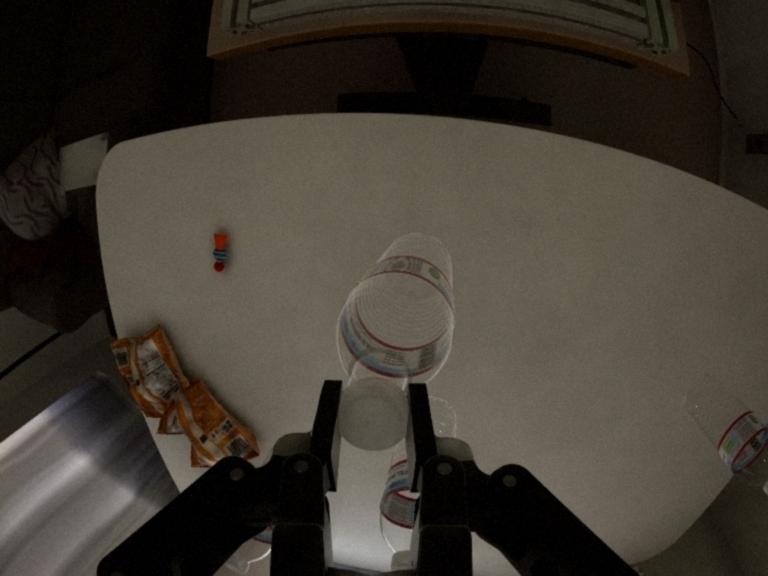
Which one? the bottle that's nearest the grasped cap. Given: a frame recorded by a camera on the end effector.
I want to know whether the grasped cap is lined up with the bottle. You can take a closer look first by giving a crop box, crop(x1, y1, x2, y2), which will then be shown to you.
crop(320, 340, 440, 460)
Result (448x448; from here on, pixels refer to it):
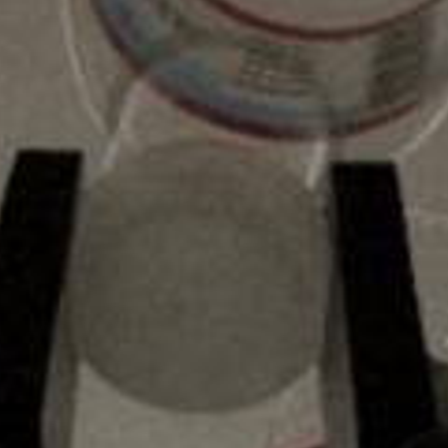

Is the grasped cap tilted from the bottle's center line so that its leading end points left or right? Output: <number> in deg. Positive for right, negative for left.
-7

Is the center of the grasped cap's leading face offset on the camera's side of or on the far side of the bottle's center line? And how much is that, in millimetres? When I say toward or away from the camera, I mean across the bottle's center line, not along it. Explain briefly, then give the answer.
Leading end at (200, 257), bottle at (205, 189)
Gap along the axis ≈ 4.5 mm
Pushed straight on, it lands at (207, 232)
Its miss has a component of 41.1 px away from the camera
Scale that way ≈ 7.12 px/mm
Offset = 41.1 / 7.12 = 5.8 mm
So: Far side, 5.8 mm

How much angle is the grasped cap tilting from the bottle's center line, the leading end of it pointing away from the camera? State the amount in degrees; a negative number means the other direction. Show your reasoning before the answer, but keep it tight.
If it were straight, the grasped cap would be seen about 41° from end-on
It's seen about 27° from end-on
Its rear end leans 41 - 27 = 14° towards the camera, so its leading end points away from the camera
So: 14
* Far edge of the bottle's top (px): (182, 263)
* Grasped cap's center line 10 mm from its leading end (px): (199, 302)
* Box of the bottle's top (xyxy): [104, 100, 310, 268]
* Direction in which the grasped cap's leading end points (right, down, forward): [-0.03, -0.11, 0.99]
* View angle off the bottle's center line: 38°
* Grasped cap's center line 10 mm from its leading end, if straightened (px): (181, 318)
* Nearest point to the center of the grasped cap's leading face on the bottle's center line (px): (197, 213)
